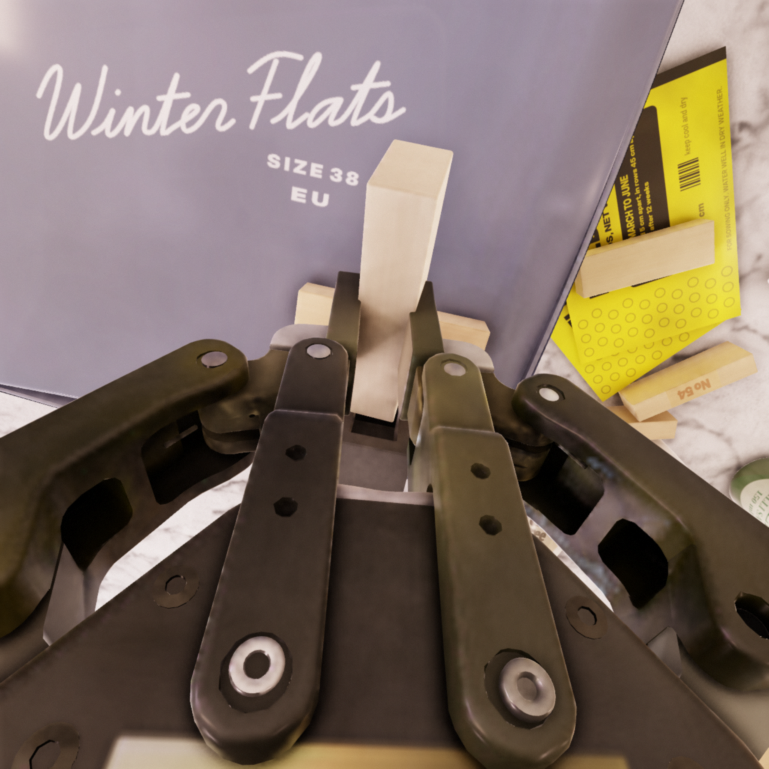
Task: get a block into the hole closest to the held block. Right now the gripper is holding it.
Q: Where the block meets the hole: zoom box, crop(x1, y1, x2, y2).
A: crop(210, 260, 610, 660)
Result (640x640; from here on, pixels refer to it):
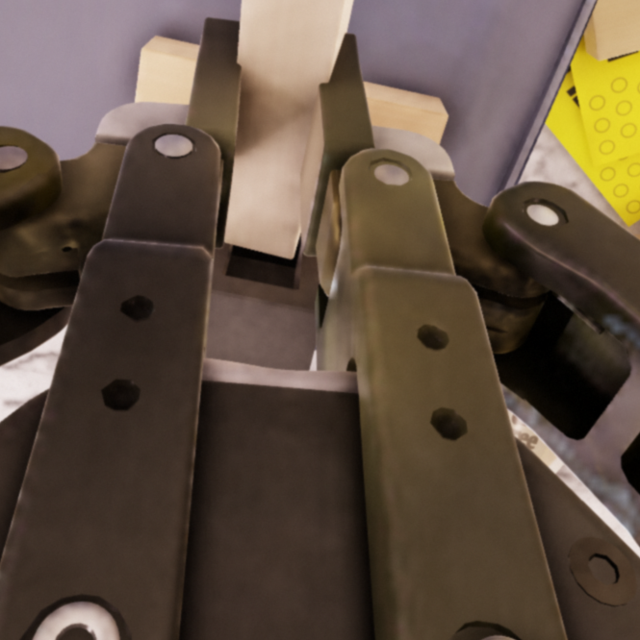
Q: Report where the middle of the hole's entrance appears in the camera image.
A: (266, 250)
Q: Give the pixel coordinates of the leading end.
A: (272, 207)
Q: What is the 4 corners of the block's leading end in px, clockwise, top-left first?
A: (254, 159), (317, 174), (292, 261), (222, 243)
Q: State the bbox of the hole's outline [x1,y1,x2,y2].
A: [221, 216, 304, 290]
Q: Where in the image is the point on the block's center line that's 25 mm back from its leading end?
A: (285, 121)
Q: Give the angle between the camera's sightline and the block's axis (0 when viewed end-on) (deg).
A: 41
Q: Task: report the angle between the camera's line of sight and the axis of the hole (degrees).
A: 61
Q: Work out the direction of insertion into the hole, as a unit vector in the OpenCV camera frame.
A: [-0.19, 0.89, 0.42]
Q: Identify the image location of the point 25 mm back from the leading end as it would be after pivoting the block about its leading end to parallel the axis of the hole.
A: (295, 97)
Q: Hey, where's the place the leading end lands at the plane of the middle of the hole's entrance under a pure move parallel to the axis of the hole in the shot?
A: (266, 236)
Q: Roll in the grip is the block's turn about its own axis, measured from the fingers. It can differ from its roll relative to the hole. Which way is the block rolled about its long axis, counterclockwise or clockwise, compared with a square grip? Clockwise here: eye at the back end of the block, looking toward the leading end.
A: clockwise
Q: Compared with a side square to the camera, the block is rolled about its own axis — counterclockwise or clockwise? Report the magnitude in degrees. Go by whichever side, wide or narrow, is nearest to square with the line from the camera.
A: 7° clockwise
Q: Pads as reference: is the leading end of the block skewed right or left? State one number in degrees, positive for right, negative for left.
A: 1
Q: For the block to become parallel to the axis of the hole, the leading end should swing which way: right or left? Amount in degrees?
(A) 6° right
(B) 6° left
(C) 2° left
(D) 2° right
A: C
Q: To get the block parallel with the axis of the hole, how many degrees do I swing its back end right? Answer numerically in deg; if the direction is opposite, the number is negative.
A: 2
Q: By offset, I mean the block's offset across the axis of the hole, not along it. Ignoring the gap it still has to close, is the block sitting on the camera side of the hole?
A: No
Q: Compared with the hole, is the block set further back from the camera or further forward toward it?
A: Further back
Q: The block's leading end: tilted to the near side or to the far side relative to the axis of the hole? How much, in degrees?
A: 23° to the far side
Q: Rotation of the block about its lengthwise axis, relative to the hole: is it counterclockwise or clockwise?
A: clockwise
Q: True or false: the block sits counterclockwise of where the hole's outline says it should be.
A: False.
